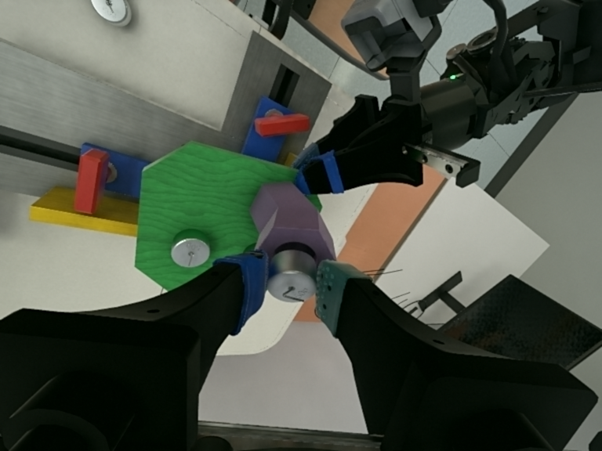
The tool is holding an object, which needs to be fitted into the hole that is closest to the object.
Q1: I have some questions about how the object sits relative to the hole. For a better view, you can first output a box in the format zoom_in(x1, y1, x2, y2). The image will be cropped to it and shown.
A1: zoom_in(240, 210, 350, 320)
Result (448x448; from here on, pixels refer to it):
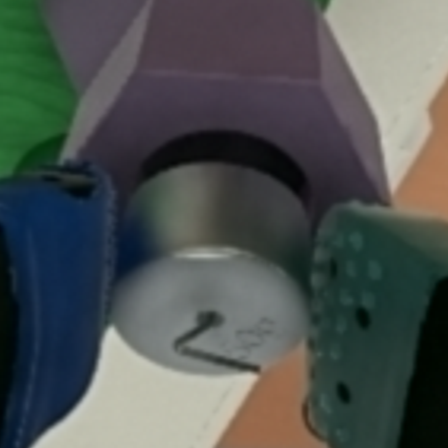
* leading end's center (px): (216, 227)
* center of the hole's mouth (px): (221, 207)
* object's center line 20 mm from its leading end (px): (207, 357)
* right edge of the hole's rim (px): (313, 215)
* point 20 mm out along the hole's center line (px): (212, 311)
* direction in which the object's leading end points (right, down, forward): [0.03, -0.62, 0.78]
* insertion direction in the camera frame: [0.02, -0.48, 0.88]
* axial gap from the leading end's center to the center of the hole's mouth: 4.6 mm
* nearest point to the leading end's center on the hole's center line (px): (219, 228)
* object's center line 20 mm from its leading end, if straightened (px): (206, 337)
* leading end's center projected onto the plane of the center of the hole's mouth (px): (218, 206)
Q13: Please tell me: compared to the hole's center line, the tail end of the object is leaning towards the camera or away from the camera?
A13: away
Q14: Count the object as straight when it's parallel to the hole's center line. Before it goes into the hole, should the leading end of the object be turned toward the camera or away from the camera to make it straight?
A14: away
